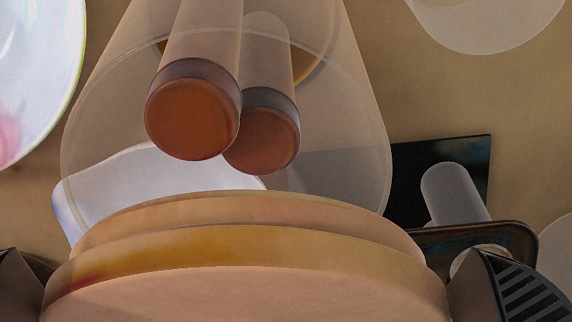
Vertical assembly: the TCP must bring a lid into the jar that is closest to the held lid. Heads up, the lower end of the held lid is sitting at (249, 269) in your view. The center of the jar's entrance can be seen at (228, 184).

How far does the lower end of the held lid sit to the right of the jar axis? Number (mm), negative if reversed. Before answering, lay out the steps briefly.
Leading end at (249, 269), jar at (228, 184)
Gap along the axis ≈ 27.0 mm
Pushed straight in, it lands at (251, 210)
Its miss has a component of 24.6 px right
Scale that way ≈ 3.31 px/mm
Offset = 24.6 / 3.31 = 7.4 mm
=> 7.4
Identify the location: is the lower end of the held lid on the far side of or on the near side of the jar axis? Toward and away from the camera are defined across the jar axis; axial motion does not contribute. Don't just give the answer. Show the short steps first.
Leading end at (249, 269), jar at (228, 184)
Gap along the axis ≈ 27.0 mm
Pushed straight in, it lands at (251, 210)
Its miss has a component of 25.0 px to the far side
Scale that way ≈ 2.72 px/mm
Offset = 25.0 / 2.72 = 9.2 mm
=> Far side
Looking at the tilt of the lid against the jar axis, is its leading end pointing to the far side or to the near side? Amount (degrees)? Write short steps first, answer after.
Leading end at (249, 269)
10 mm back along its center line: (249, 305)
If it were straight, that would be at (249, 295)
The difference has a component of 12.8 px to the far side
At about 2.84 px/mm, that's 12.8 / 2.84 = 4.5 mm
Its rear end leans asin(4.5 / 10) = 27° that way, so its leading end points to the near side
=> Near side, 27°
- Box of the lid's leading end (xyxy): [76, 188, 420, 321]
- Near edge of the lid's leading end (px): (259, 187)
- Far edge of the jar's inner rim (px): (223, 302)
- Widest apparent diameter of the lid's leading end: 344 px
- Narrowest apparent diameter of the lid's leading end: 133 px
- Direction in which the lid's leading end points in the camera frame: [-0.01, -0.85, 0.52]
